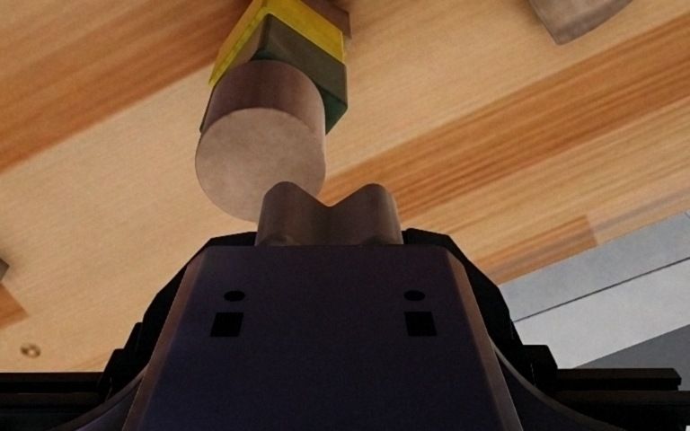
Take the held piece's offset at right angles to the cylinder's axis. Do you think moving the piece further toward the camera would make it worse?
No

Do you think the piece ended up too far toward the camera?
No

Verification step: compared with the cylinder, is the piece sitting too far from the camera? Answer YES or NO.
YES

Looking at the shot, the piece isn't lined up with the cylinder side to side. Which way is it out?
Right

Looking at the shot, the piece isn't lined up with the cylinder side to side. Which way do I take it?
Left

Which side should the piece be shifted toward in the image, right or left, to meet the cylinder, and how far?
Left, 15.2 mm

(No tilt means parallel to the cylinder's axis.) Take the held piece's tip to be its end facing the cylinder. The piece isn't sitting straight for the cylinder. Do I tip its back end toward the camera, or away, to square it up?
Away

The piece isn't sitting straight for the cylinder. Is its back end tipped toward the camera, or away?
Toward

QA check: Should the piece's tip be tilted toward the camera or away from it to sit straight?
The tip should be tilted 7° toward the camera.
